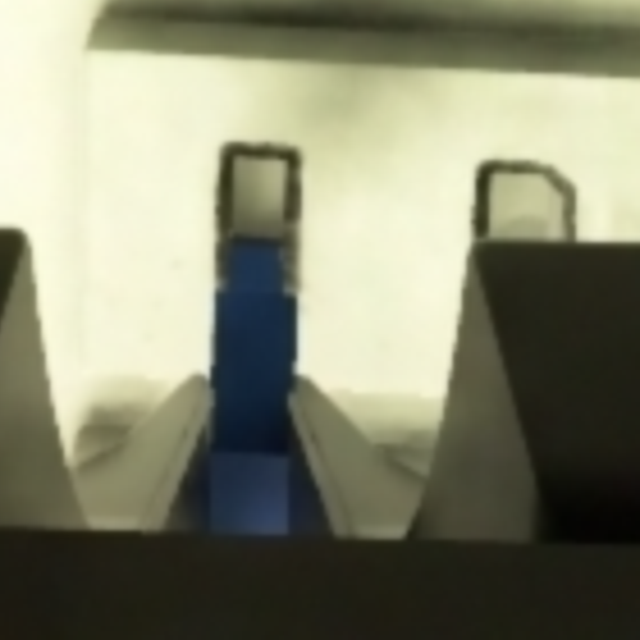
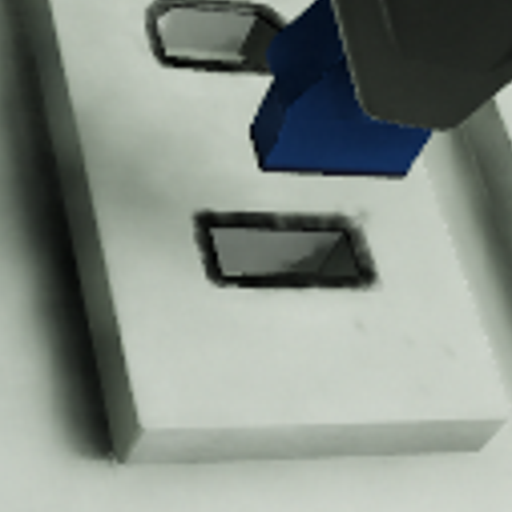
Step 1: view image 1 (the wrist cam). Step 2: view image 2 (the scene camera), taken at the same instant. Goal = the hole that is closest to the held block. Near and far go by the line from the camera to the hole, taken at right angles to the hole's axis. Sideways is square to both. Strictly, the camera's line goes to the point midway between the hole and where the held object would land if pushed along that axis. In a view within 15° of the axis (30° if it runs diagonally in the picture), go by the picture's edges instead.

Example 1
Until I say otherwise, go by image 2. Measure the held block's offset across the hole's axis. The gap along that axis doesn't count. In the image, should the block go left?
No

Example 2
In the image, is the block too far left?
Yes

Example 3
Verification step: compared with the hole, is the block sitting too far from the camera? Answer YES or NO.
NO

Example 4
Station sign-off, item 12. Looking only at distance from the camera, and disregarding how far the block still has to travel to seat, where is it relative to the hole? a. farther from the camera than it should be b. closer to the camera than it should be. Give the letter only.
b
